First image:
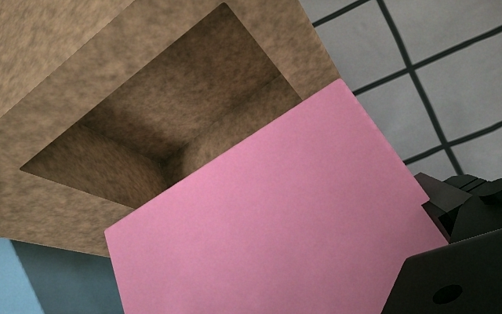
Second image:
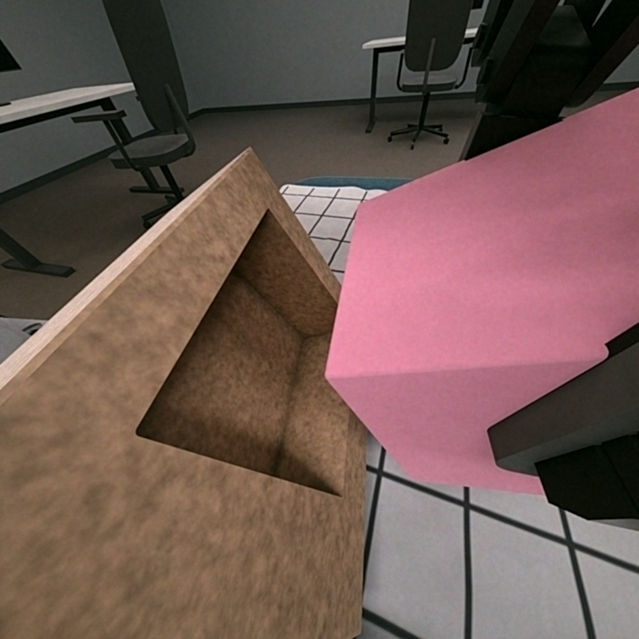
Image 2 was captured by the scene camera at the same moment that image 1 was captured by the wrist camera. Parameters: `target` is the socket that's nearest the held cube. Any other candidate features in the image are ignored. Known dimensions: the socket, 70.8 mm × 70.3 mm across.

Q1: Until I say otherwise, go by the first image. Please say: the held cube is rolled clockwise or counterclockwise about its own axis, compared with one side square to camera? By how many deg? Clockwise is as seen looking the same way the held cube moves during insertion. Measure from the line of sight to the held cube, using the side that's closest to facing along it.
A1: 12° counterclockwise
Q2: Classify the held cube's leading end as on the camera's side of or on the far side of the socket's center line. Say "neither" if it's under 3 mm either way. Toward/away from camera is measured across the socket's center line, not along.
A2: Far side
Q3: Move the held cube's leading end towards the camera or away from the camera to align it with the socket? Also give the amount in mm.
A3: 9.8 mm towards
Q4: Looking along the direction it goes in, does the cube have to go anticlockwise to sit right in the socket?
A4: Yes
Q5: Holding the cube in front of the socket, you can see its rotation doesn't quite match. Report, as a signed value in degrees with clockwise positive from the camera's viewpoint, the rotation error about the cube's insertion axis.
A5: +4 degrees
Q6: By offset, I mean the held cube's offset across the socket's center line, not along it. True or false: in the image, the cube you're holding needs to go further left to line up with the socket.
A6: True
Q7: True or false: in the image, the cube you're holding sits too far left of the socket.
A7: False
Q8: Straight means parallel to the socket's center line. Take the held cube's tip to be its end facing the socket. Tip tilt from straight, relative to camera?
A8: 3° toward the camera.
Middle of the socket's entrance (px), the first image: (194, 144)
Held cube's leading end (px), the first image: (265, 193)
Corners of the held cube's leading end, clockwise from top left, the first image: (102, 230), (340, 75), (377, 169), (224, 259)
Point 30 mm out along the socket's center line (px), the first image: (226, 223)
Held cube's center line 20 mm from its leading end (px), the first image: (293, 250)
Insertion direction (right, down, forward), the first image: [-0.37, -0.76, 0.53]
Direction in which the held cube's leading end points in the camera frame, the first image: [-0.40, -0.78, 0.48]
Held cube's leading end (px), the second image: (383, 339)
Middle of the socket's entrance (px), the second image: (305, 352)
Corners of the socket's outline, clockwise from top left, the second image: (268, 207), (355, 328), (342, 497), (132, 434)
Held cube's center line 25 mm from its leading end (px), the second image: (464, 327)
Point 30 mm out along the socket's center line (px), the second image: (395, 335)
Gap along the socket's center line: 21.7 mm
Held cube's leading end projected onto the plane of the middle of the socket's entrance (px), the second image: (329, 348)
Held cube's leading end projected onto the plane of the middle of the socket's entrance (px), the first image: (240, 143)
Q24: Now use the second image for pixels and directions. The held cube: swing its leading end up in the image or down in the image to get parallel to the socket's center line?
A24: Down
